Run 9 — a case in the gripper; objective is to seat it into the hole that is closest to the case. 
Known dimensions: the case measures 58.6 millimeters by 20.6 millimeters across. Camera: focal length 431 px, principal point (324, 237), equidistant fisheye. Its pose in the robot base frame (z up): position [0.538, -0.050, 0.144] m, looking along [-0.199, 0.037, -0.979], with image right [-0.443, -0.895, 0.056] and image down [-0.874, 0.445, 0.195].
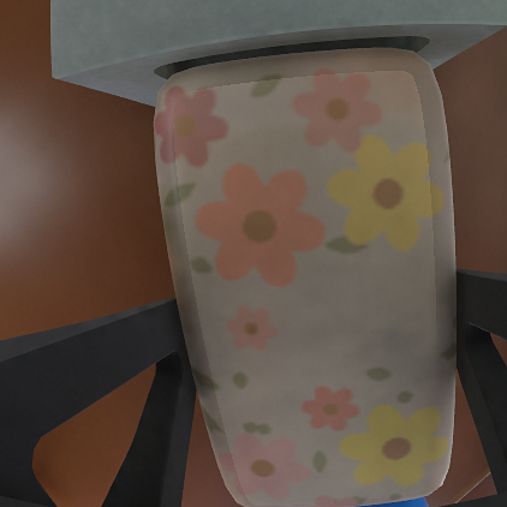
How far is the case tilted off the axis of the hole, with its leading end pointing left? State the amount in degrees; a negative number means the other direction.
-1
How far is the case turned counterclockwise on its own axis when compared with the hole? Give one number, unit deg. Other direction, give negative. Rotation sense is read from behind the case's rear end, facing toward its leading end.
2
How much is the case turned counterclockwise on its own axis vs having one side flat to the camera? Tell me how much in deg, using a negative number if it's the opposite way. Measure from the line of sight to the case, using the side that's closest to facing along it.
2
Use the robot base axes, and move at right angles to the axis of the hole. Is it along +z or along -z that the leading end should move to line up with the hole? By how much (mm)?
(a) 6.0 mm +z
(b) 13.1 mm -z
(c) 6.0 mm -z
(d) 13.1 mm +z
c
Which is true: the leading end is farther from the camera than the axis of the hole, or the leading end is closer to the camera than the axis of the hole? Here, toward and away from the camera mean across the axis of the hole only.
Closer
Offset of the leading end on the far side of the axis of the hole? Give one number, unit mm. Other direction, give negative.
-6.0
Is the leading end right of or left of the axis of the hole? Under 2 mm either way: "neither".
neither
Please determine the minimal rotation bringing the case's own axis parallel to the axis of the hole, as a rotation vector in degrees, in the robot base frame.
[0, -1, 1]
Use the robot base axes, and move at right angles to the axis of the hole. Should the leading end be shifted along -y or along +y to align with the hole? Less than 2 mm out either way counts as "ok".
ok
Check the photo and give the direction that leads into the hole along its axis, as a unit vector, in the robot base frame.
[0.94, -0.34, 0.00]
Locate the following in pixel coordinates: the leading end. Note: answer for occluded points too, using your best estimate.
(291, 57)
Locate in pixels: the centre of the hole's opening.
(292, 56)
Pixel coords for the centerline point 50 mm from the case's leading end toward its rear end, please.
(316, 294)
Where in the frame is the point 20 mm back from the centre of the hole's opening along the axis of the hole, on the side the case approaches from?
(302, 145)
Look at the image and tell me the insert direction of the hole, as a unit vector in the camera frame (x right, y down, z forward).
[-0.11, -0.97, -0.20]
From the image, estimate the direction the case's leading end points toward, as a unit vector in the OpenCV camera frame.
[-0.10, -0.98, -0.19]
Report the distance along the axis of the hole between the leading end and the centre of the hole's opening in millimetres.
1.6 mm
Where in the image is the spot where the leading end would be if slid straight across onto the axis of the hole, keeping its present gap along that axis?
(292, 63)
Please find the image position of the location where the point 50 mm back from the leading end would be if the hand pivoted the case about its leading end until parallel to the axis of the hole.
(318, 293)
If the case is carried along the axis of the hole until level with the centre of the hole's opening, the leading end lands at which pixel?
(290, 50)
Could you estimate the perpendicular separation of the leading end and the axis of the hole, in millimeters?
6.0 mm
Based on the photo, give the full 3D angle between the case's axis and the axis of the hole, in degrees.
1 degree
